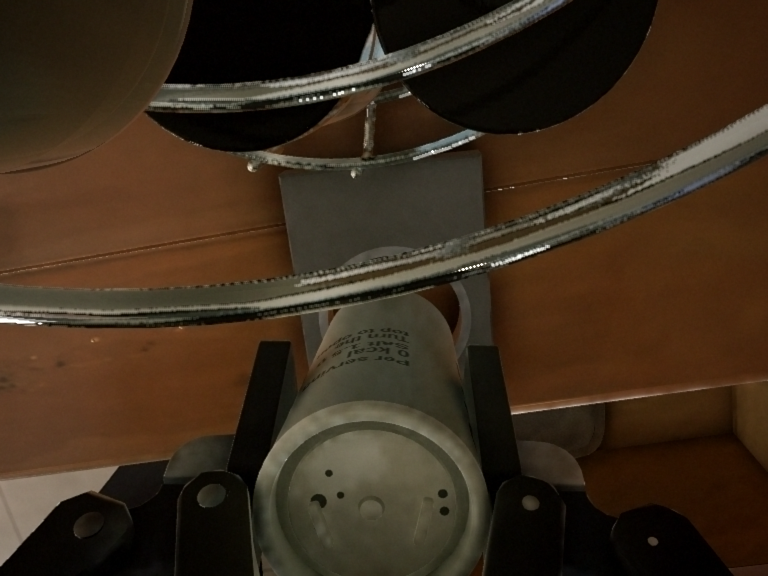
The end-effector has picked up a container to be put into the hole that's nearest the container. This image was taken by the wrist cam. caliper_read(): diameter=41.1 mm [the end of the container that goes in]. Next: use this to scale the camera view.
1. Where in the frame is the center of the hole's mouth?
(394, 320)
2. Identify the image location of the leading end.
(389, 349)
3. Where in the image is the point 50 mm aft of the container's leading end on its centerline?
(383, 412)
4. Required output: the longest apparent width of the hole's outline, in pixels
134 px
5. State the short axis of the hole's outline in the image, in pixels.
124 px
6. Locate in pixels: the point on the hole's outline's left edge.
(328, 312)
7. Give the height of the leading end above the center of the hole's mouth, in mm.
13.5 mm
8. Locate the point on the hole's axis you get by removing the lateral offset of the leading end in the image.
(392, 335)
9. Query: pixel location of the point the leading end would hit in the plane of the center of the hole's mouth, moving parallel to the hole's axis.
(391, 333)
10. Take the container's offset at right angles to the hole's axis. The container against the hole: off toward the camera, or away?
away
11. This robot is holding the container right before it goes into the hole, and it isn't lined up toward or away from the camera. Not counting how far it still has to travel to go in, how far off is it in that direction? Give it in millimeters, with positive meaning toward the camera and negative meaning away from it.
-5.0 mm
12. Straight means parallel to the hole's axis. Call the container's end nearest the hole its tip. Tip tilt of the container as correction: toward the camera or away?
As correction, the tip should be tilted 6° toward the camera.
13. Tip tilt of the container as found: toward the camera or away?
As found, the tip is tilted 6° away from the camera.
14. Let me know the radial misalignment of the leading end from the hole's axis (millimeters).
5.0 mm
